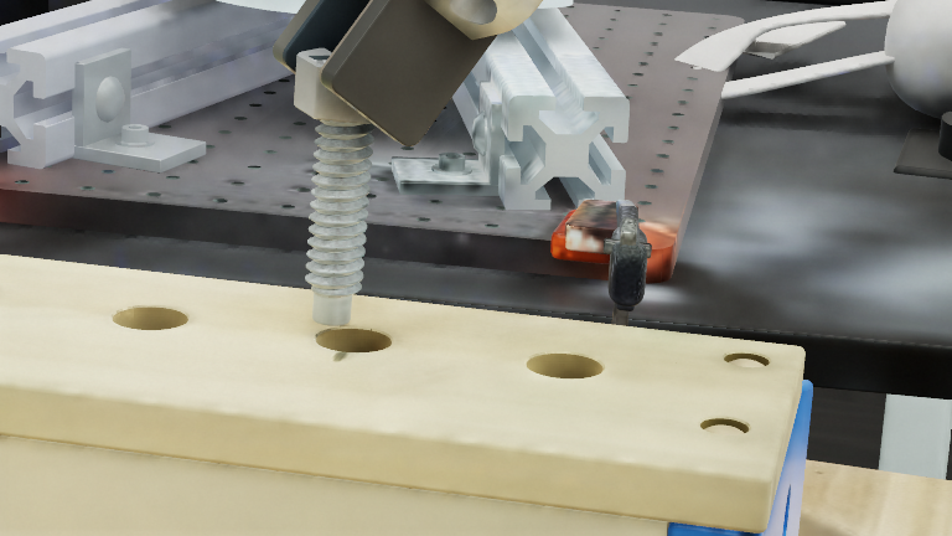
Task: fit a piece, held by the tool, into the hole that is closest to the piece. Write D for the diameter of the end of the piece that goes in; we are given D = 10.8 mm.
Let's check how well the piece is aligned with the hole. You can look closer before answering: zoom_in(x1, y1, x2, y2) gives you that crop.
zoom_in(130, 110, 430, 410)
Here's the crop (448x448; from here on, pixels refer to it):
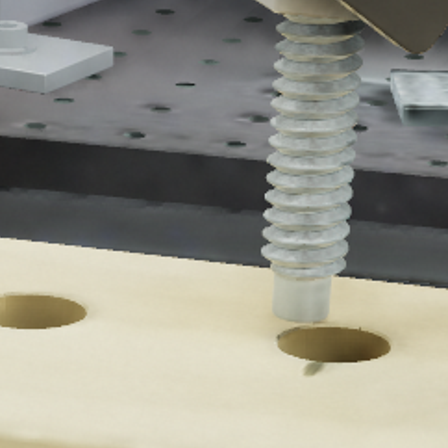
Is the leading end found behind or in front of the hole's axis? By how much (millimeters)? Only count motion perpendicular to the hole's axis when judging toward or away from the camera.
Behind, 3.2 mm
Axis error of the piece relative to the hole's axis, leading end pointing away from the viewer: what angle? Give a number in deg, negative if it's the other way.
-0.7
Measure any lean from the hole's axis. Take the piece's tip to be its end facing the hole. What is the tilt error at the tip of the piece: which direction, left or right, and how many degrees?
Left, 2.0°
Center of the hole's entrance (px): (334, 343)
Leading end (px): (300, 315)
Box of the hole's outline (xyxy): [277, 324, 390, 362]
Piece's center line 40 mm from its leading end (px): (322, 9)
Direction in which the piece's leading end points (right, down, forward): [-0.09, 0.95, 0.29]
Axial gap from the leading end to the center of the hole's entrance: 2.5 mm
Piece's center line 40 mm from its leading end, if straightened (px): (311, 9)
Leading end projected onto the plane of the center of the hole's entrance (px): (299, 333)
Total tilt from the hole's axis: 2.1 degrees
